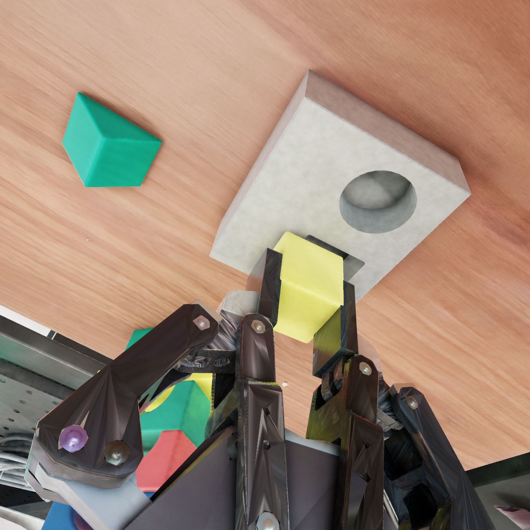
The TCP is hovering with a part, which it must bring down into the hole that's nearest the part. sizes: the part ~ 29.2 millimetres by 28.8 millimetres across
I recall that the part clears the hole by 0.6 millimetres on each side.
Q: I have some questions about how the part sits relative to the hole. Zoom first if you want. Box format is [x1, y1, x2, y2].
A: [200, 180, 430, 410]
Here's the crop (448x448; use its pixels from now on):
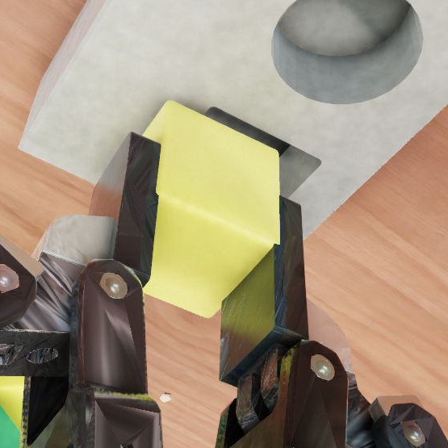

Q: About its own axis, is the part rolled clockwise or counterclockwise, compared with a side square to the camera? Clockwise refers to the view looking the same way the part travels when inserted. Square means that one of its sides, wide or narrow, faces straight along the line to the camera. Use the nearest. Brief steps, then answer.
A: Across its leading end, its midline runs from (137, 138) to (245, 188)
Square to the camera, that would run from (130, 158) to (255, 169)
So it's rolled about 26° clockwise
So: clockwise

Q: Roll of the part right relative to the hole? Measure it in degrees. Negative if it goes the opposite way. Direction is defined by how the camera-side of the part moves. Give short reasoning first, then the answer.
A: Across its leading end, its midline runs from (137, 138) to (245, 188)
Matched to the hole, that would run from (137, 138) to (245, 189)
So it's rolled about 1° left
So: -1

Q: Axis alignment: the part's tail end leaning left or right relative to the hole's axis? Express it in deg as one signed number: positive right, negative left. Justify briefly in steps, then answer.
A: Leading end at (192, 164)
20 mm back along its center line: (187, 227)
If it were straight, that would be at (185, 227)
The difference has a component of 1.2 px right
At about 4.7 px/mm, that's 1.2 / 4.7 = 0.3 mm
Its tail end leans asin(0.3 / 20) = 1° that way, so its leading end points left
So: 1

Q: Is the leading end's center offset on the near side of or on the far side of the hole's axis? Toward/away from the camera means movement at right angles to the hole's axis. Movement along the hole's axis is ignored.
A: near side

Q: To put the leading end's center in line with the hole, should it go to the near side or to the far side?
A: far side

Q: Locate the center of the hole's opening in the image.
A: (232, 174)

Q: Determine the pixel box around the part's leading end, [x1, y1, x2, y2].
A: [109, 95, 280, 224]

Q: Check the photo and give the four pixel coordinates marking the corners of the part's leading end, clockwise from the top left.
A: (168, 95), (280, 149), (214, 224), (109, 178)
